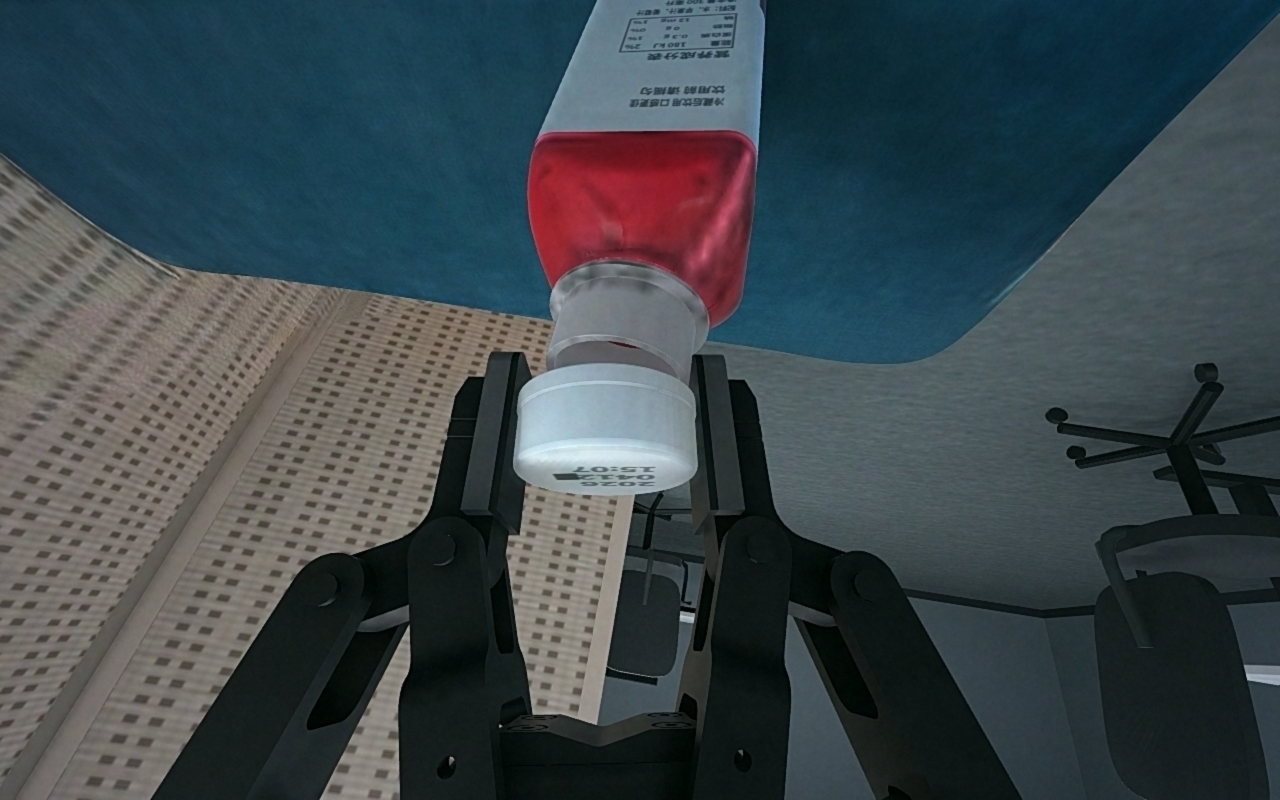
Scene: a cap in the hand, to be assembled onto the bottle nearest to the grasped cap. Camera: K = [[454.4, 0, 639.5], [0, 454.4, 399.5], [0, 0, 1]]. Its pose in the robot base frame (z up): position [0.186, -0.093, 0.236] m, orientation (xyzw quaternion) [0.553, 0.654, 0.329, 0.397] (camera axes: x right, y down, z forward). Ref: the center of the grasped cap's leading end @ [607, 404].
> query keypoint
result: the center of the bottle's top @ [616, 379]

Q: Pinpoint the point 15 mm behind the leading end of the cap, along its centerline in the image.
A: [606, 467]

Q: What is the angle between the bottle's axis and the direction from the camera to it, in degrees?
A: 60.1°

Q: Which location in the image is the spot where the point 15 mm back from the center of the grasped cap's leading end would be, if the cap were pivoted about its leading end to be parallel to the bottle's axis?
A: [594, 465]

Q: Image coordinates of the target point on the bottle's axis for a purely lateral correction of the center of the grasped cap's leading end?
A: [611, 402]

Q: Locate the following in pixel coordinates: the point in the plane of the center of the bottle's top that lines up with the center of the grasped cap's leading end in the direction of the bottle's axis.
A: [612, 382]

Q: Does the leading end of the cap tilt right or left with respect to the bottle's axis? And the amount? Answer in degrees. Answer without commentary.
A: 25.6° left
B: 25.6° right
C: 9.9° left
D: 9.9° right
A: C

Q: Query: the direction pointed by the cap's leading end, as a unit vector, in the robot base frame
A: [-0.05, -0.17, -0.98]

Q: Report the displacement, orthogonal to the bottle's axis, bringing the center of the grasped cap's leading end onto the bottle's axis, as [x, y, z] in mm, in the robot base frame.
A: [-1.7, 0.9, 0.0]

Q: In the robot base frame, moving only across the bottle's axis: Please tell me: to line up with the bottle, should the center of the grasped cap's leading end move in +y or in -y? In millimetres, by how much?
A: +y, 1 mm

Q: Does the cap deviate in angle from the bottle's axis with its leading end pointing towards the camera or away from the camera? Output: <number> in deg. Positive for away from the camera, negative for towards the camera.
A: -2.2

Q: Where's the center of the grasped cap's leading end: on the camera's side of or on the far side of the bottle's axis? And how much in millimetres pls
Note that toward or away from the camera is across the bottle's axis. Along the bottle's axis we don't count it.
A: far side, 2 mm

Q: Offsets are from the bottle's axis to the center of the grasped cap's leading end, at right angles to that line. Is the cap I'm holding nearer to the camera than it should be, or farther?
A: It's farther than it should be.

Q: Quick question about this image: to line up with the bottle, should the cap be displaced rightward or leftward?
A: It should be displaced rightward.
